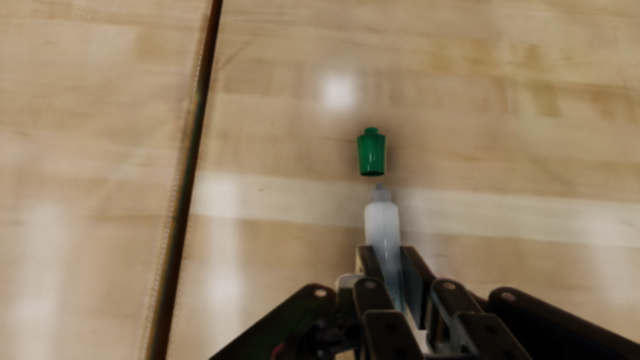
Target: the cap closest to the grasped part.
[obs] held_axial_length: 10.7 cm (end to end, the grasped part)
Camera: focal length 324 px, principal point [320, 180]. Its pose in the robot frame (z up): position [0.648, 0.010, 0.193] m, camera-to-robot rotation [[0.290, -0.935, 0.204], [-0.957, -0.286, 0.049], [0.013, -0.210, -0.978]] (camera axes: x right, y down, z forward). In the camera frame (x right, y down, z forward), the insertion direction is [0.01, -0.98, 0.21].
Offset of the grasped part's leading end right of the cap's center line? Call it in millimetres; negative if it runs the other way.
3.7
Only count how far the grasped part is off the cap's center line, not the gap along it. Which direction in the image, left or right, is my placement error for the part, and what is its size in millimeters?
Right, 3.7 mm
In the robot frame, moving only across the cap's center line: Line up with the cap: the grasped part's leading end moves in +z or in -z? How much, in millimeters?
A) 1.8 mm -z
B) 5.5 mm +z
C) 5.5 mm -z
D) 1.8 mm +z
C
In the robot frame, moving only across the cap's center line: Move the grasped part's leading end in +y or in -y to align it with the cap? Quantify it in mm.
+y, 2.7 mm
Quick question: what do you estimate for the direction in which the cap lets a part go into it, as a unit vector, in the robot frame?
[0.96, 0.28, 0.00]
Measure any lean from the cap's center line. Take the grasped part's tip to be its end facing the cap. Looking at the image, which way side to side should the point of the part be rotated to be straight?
Right
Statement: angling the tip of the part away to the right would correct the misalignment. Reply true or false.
true
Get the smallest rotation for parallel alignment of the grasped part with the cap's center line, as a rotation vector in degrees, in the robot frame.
[4, -14, 1]
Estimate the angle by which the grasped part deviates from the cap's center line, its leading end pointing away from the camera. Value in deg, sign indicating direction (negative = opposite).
14.4
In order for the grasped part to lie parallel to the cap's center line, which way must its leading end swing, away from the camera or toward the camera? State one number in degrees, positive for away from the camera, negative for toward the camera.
-14.4
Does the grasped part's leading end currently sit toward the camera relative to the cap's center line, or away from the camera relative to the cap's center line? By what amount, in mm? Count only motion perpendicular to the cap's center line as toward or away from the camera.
Can't tell exactly from this view: probably between 13.0 mm toward and 1.0 mm toward. A closer look or another angle would help.
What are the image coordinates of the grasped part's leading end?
[378, 181]
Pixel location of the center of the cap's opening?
[372, 173]
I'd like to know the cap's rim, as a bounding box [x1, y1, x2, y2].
[360, 171, 384, 176]
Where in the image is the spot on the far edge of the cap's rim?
[372, 176]
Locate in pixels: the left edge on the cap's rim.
[360, 174]
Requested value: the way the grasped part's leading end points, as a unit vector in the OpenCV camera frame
[0.02, -0.89, 0.45]
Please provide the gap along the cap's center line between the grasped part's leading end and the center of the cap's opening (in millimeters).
5.8 mm
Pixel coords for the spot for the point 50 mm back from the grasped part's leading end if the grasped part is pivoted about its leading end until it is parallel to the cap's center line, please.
[381, 274]
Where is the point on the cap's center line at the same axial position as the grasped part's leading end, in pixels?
[372, 183]
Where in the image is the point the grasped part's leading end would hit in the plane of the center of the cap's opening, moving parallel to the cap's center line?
[378, 171]
